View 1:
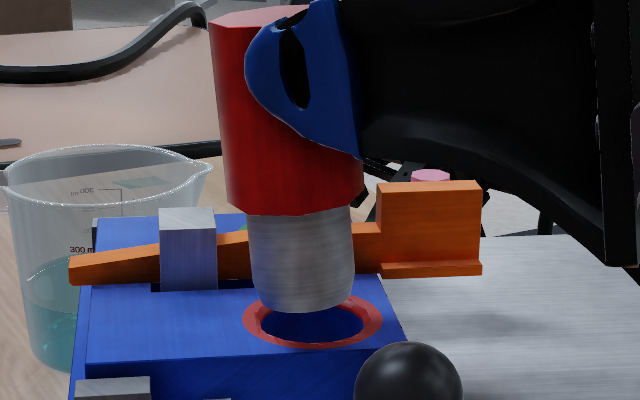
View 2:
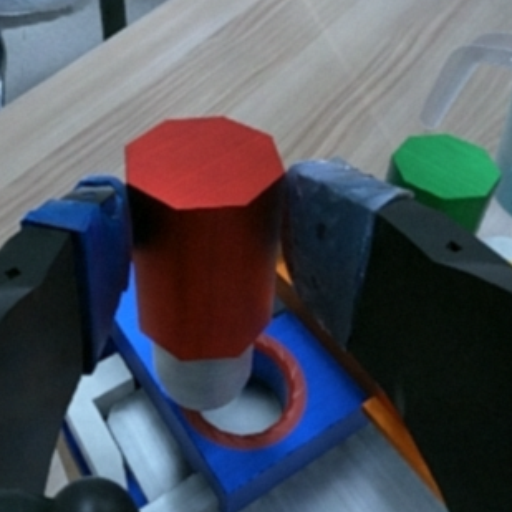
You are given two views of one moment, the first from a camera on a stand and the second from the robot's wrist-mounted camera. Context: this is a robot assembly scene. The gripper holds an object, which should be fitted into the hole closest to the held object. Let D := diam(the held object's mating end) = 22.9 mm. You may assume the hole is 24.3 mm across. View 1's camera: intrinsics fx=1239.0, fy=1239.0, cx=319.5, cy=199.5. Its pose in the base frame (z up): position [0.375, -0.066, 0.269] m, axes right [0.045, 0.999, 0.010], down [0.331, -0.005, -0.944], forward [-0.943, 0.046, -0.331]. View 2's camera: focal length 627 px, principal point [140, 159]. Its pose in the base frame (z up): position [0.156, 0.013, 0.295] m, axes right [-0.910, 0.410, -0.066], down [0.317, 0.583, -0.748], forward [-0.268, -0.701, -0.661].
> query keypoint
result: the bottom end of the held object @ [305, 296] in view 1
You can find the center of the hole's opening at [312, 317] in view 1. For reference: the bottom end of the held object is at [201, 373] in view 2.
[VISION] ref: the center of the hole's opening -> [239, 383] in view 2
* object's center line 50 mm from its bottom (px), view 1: [285, 77]

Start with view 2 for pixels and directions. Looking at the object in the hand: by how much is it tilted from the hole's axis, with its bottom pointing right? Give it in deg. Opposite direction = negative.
0

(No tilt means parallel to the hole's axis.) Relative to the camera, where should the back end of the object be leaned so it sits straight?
Toward the camera
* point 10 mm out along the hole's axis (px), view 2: [241, 362]
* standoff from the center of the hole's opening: 9.7 mm

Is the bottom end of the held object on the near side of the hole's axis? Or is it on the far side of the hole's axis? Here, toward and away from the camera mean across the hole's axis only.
near side

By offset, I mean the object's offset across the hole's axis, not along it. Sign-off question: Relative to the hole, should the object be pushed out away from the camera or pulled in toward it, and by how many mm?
Out away from the camera, 3.4 mm
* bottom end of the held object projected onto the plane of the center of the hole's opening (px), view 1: [305, 335]
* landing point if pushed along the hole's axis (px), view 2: [201, 393]
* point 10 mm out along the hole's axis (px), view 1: [312, 278]
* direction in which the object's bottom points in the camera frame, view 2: [0.06, 0.81, 0.58]
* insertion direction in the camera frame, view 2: [0.07, 0.75, 0.66]

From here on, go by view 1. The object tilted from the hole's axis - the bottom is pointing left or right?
right

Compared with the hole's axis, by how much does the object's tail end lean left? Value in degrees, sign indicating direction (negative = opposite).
+5
